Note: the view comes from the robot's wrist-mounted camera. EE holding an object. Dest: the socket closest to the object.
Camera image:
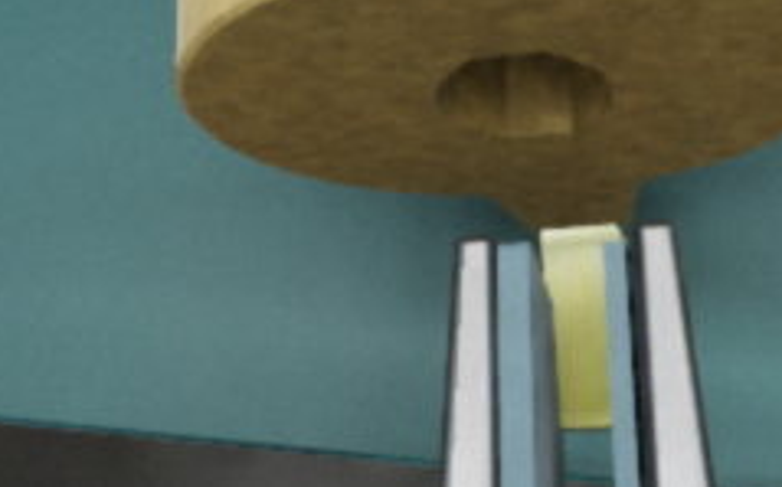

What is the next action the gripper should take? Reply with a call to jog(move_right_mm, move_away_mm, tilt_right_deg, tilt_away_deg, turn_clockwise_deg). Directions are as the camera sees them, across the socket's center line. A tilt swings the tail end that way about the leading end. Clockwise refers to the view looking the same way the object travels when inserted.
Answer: jog(-6.2, -2.5, 0, -6, 0)
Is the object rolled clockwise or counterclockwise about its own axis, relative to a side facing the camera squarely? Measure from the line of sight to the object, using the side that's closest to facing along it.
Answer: counterclockwise
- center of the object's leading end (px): (590, 243)
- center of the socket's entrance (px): (525, 98)
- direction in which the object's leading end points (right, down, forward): [-0.07, -0.98, 0.21]
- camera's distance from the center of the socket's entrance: 15.5 cm
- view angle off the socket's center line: 69°
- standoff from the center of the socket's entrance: 16.8 mm
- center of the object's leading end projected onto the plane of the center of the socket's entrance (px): (580, 102)
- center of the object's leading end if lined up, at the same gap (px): (533, 241)
